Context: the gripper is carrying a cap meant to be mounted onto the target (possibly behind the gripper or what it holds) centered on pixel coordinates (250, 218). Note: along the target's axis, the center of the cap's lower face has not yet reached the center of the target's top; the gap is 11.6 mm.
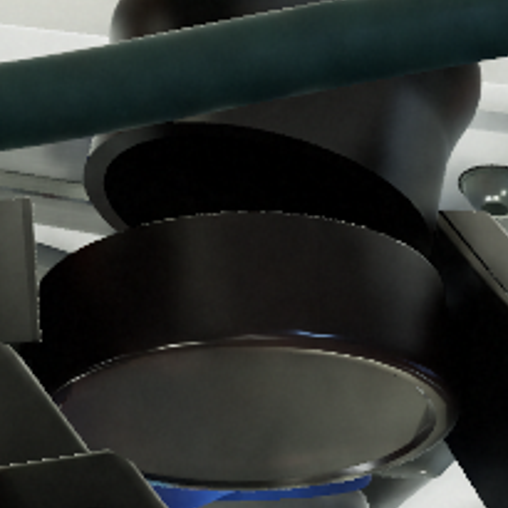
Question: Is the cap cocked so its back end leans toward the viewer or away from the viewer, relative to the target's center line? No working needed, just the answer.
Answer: Toward

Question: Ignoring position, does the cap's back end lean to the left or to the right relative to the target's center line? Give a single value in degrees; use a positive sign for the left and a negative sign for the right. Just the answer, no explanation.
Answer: -15

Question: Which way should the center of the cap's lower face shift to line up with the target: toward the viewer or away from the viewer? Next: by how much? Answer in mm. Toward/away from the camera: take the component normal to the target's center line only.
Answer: Away, 0.4 mm
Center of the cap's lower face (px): (232, 307)
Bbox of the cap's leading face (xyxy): [31, 209, 443, 385]
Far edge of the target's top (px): (233, 288)
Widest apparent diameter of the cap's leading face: 413 px
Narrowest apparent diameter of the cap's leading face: 175 px
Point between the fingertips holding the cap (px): (215, 269)
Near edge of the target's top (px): (270, 132)
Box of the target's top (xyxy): [83, 124, 432, 299]
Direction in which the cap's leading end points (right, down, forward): [0.06, -0.85, 0.53]
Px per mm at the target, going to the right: 8.9
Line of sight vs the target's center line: 63 deg
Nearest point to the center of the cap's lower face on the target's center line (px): (228, 308)
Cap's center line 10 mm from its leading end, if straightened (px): (212, 389)
